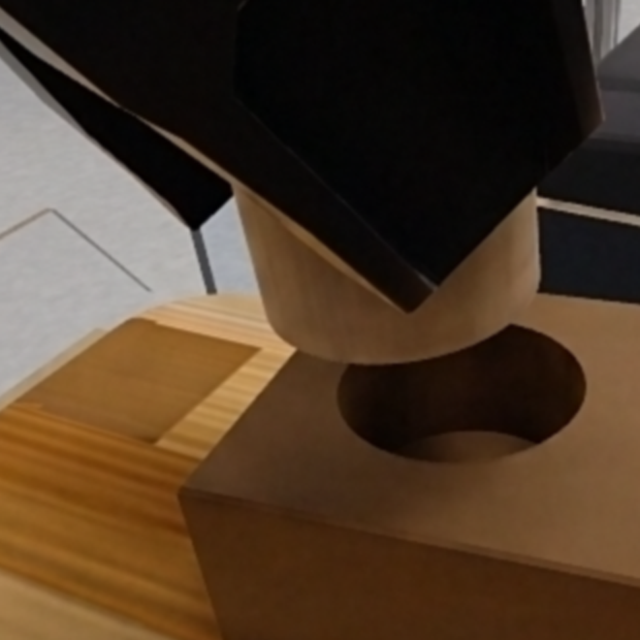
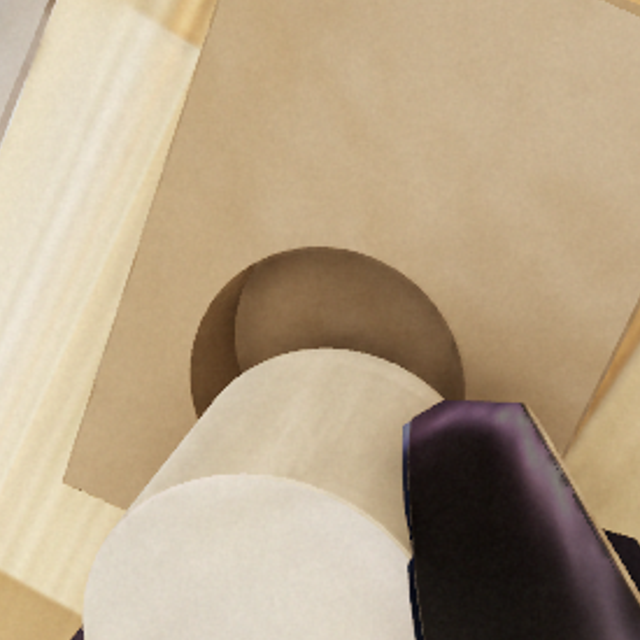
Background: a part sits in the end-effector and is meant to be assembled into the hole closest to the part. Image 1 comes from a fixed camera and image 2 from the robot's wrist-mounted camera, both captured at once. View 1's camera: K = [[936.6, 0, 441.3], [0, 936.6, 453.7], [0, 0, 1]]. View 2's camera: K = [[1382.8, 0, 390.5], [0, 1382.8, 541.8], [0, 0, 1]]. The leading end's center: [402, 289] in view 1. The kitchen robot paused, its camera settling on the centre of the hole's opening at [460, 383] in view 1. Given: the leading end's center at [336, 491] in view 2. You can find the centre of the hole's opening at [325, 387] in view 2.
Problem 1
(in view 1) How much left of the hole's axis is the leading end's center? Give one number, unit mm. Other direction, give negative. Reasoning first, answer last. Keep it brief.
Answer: Leading end at [402, 289], hole at [460, 383]
Gap along the axis ≈ 15.1 mm
Pushed straight in, it lands at [414, 408]
Its miss has a component of 48.1 px left
Scale that way ≈ 8.74 px/mm
Offset = 48.1 / 8.74 = 5.5 mm
Answer: 5.5
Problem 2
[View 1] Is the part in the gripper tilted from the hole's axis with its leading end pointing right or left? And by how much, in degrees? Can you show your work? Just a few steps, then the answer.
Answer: Leading end at [402, 289]
10 mm back along its center line: [388, 197]
If it were straight, that would be at [393, 196]
The difference has a component of 5.1 px left
At about 10.43 px/mm, that's 5.1 / 10.43 = 0.5 mm
Its rear end leans asin(0.5 / 10) = 3° that way, so its leading end points right
Answer: Right, 3°
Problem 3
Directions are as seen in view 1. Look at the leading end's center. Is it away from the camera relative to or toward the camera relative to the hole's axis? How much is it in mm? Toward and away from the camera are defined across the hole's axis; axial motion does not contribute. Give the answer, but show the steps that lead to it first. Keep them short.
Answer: View 1: leading end at [402, 289], hole at [460, 383]
View 2: leading end at [336, 491], hole at [325, 387]
Let g be the gap along the axis, d the offset away from view 1's camera, and s the offset to the right in view 1
s ≈ -5.5 mm
In view 1 it looks 10.1 mm out along the axis: 0.82 g + 0.57 d + 0.02 s = 10.1
In view 2 it looks 6.5 mm across the axis (right is positive): -0.82 d - 0.58 s = 6.5
Solving: g = 15.3 mm, d = -4.0 mm
Answer: Toward, 4.0 mm
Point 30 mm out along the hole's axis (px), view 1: [445, 126]
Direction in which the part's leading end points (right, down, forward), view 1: [0.11, 0.77, 0.63]
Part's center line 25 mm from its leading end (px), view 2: [276, 617]
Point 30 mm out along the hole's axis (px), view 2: [252, 488]
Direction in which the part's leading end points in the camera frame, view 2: [0.15, -0.43, 0.89]
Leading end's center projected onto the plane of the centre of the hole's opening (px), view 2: [364, 440]
